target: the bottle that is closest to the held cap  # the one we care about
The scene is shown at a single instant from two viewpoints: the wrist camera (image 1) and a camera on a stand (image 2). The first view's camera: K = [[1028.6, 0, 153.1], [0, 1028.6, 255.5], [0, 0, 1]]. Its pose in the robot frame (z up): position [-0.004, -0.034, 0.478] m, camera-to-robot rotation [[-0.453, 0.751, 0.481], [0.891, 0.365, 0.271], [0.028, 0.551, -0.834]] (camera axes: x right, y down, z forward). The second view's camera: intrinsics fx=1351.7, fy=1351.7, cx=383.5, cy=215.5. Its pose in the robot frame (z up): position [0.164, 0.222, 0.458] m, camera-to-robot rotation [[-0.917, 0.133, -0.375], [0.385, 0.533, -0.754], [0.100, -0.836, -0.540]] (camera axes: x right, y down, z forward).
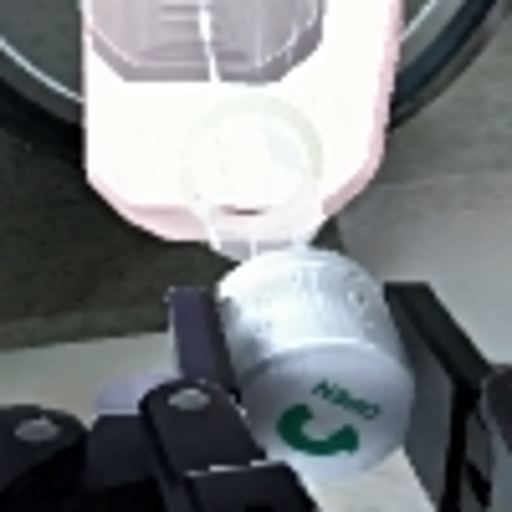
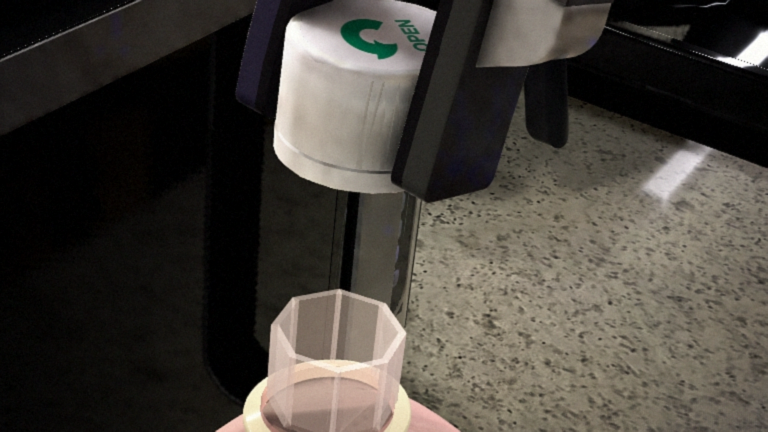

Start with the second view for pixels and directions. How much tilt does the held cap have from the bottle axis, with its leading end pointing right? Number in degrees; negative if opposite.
-0.4
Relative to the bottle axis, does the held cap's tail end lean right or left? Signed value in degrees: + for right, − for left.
0.4
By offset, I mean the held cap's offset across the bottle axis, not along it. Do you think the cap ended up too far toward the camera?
No
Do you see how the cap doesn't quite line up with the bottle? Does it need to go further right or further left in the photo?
It needs to go further left.
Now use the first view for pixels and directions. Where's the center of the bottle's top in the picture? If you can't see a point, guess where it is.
x=263, y=216
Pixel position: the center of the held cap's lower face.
x=290, y=323
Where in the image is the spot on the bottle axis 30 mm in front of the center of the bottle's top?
x=283, y=304
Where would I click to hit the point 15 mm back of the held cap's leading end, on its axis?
x=306, y=382
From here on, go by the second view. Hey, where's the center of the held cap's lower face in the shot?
x=365, y=149
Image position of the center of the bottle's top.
x=339, y=329
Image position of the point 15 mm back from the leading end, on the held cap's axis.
x=373, y=73
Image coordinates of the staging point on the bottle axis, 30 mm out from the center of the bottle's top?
x=353, y=194
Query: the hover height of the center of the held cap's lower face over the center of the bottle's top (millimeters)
38.3
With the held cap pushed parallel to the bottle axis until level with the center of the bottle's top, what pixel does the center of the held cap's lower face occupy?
x=346, y=324
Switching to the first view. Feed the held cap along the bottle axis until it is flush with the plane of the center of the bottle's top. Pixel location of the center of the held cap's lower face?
x=264, y=206
